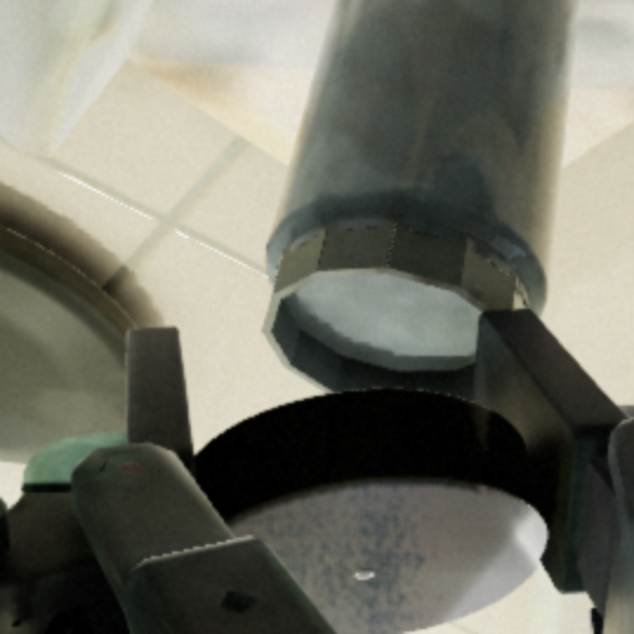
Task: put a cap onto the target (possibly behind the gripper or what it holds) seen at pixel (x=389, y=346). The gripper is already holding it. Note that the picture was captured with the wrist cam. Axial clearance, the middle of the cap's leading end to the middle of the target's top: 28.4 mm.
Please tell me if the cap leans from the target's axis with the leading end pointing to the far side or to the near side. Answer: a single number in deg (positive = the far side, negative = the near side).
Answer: 4
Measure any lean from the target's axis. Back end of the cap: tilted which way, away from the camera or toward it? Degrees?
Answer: Toward the camera, 4°
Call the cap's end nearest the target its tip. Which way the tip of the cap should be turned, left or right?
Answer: It should be turned to the right.
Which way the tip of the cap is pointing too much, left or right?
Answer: It points too much to the left.
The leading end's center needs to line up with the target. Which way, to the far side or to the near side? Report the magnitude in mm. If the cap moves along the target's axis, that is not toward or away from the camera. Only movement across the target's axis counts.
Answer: 10.7 mm to the far side
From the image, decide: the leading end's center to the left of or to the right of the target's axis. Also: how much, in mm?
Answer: 1.6 mm left
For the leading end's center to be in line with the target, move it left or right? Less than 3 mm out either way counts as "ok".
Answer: ok
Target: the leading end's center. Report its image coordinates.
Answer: (350,483)
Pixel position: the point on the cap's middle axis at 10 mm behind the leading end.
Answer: (362,555)
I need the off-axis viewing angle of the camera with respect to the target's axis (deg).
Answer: 57
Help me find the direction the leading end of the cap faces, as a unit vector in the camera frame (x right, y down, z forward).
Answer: [-0.04, -0.79, 0.62]
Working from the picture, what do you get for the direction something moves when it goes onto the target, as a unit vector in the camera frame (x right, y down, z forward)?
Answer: [0.26, -0.80, 0.54]
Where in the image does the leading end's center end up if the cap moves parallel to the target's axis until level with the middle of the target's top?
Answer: (386,303)
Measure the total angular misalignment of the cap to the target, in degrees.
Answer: 18
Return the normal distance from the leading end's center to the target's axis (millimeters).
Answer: 10.8
